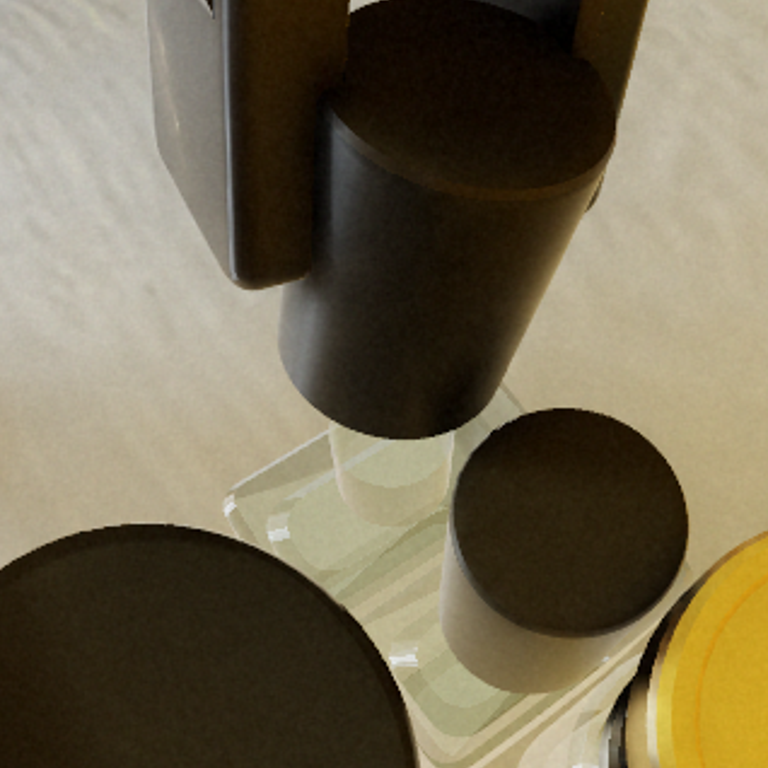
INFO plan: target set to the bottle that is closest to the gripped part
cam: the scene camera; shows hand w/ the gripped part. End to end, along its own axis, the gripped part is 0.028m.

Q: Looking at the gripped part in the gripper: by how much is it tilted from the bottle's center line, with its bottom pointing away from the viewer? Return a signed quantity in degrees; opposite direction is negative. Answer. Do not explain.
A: -4

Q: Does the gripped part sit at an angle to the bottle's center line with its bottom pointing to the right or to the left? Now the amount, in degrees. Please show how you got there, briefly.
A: Bottom at [393, 338]
20 mm back along its center line: [444, 164]
If it were straight, that would be at [389, 177]
The difference has a component of 56.4 px to the right
At about 15.36 px/mm, that's 56.4 / 15.36 = 3.7 mm
Its top leans asin(3.7 / 20) = 11° that way, so its bottom points to the left
=> Left, 11°
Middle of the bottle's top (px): [391, 428]
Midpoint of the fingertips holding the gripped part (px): [370, 184]
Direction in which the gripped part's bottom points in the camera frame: [-0.18, 0.51, 0.84]
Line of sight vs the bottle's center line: 26°
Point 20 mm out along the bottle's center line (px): [388, 320]
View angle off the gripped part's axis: 37°
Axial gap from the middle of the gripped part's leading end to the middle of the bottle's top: 17.1 mm
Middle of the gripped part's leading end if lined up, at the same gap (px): [388, 338]
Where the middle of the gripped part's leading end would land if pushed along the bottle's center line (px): [395, 428]
